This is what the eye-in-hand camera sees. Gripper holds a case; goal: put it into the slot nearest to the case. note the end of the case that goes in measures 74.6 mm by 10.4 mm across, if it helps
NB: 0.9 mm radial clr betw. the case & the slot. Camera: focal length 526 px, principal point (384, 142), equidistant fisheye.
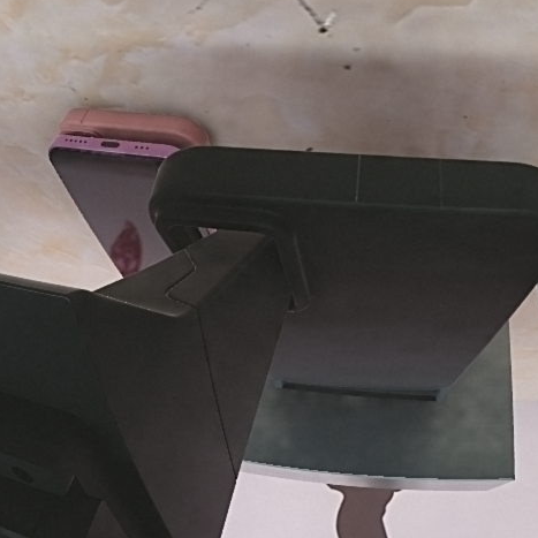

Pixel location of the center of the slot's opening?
(359, 383)

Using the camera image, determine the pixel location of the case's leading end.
(359, 376)

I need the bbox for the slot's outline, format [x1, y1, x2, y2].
[269, 360, 447, 401]

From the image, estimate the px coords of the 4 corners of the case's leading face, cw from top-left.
(286, 359), (433, 367), (433, 390), (283, 382)

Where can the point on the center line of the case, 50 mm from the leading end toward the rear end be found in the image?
(358, 346)

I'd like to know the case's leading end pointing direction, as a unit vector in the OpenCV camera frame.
[-0.04, 0.60, 0.80]

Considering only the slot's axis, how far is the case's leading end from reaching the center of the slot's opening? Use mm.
11.7 mm

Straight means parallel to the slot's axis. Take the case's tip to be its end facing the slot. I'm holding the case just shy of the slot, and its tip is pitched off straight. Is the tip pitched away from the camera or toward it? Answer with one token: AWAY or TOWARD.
AWAY

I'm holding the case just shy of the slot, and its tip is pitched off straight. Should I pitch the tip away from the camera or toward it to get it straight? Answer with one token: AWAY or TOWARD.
TOWARD

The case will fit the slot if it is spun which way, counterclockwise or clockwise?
clockwise

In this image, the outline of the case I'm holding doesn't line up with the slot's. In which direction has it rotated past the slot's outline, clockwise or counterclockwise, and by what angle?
Counterclockwise, 1.8°.

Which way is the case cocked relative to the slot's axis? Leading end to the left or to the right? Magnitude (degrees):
right, 0.6°

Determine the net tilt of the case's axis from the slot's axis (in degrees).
5.5°
